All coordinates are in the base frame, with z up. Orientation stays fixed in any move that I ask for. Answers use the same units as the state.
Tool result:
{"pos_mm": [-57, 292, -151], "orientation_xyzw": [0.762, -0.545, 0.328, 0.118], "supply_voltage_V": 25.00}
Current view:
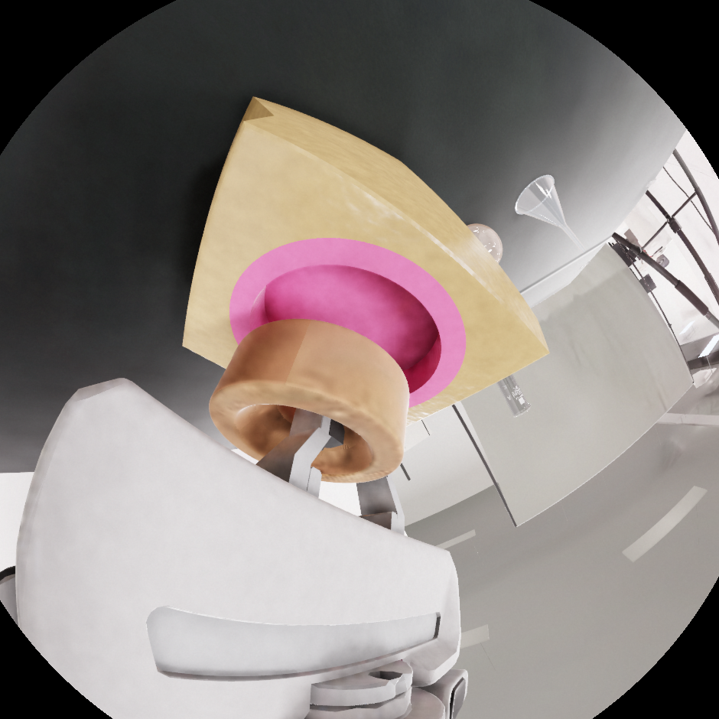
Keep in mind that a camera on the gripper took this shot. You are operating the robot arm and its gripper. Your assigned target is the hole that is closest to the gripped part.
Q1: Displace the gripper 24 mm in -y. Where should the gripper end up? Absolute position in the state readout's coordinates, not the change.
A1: [-57, 268, -151]
